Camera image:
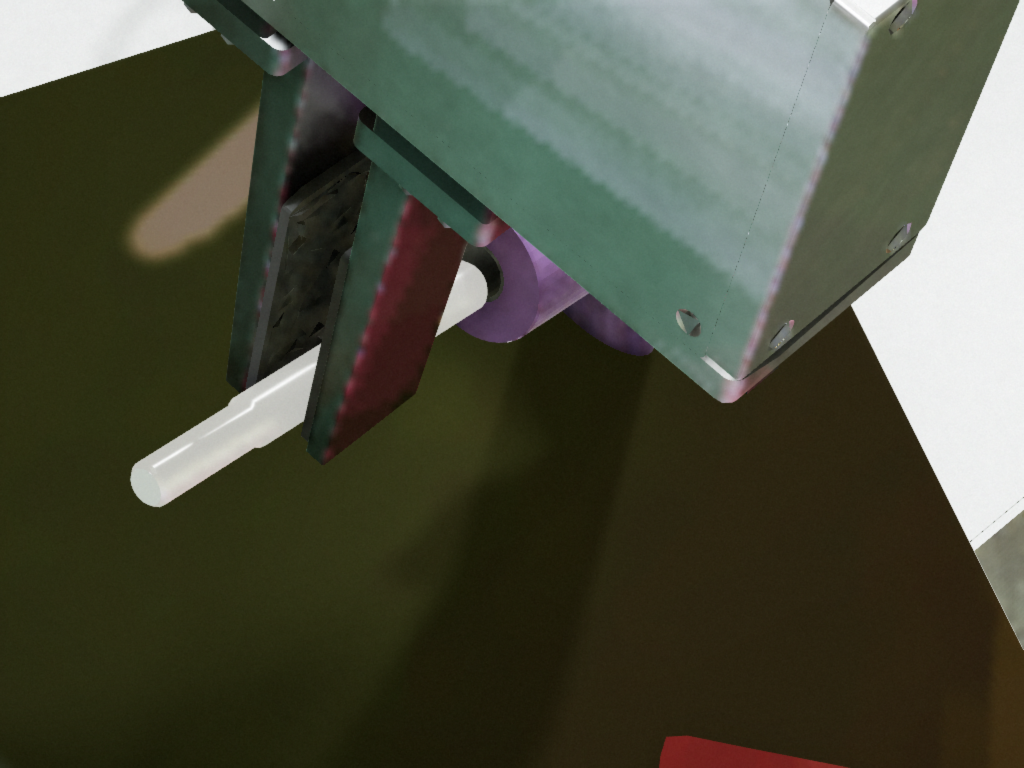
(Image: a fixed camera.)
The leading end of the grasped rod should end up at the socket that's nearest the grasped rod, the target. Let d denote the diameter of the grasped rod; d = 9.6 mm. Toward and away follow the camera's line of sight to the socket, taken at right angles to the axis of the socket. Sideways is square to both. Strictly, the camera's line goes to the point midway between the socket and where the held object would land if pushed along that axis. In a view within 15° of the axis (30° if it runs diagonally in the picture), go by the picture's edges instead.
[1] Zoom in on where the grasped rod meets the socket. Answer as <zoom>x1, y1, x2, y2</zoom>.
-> <zoom>410, 190, 550, 330</zoom>
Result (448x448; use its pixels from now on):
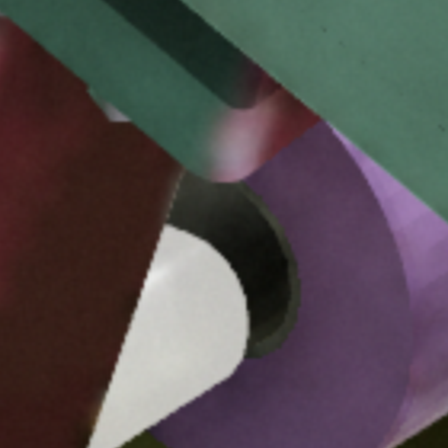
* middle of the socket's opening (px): (215, 259)
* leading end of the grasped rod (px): (193, 295)
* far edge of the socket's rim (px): (160, 294)
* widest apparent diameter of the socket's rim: 191 px
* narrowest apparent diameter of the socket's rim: 129 px
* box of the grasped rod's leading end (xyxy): [127, 216, 260, 374]
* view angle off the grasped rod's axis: 48 degrees
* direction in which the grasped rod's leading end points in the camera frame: [0.62, -0.41, 0.67]
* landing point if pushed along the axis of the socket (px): (210, 284)
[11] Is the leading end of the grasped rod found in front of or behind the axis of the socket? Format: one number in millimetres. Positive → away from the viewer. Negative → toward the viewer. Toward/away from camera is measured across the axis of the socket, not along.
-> +1
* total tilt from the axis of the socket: 0 degrees
